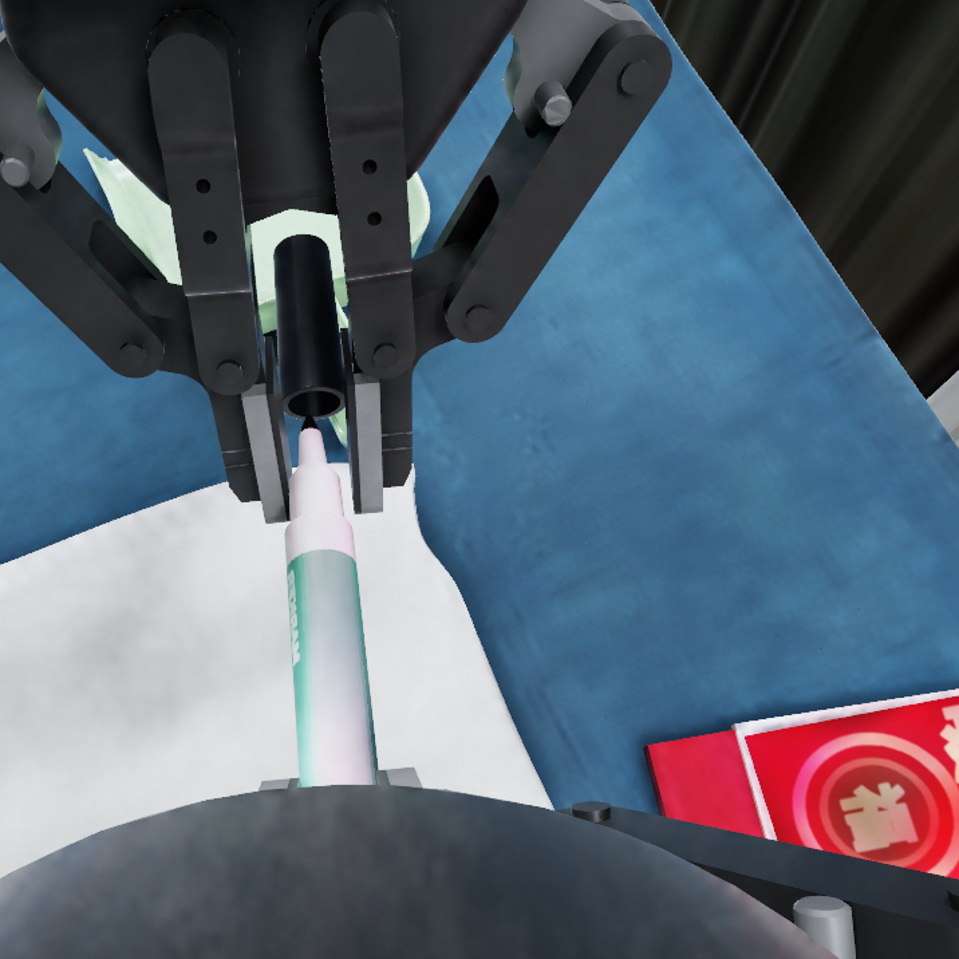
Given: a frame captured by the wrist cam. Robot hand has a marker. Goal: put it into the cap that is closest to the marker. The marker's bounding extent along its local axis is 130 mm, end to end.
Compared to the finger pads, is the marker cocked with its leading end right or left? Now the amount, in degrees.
0 degrees

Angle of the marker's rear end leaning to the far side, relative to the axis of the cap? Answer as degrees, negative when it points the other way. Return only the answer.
-15

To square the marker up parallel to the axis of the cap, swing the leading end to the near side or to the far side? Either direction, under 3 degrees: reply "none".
near side

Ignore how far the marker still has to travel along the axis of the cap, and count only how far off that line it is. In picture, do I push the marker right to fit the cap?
Yes

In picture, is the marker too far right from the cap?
No

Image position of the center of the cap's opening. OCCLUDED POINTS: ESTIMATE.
(314, 404)

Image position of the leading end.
(308, 416)

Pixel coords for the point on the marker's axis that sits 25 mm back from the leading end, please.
(315, 499)

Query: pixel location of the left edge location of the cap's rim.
(287, 406)

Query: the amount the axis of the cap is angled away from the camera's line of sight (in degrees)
61

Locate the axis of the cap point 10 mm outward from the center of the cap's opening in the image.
(317, 442)

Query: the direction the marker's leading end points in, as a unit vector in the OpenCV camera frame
[-0.06, -0.83, 0.55]

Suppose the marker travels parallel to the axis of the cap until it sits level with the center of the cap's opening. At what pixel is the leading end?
(307, 405)
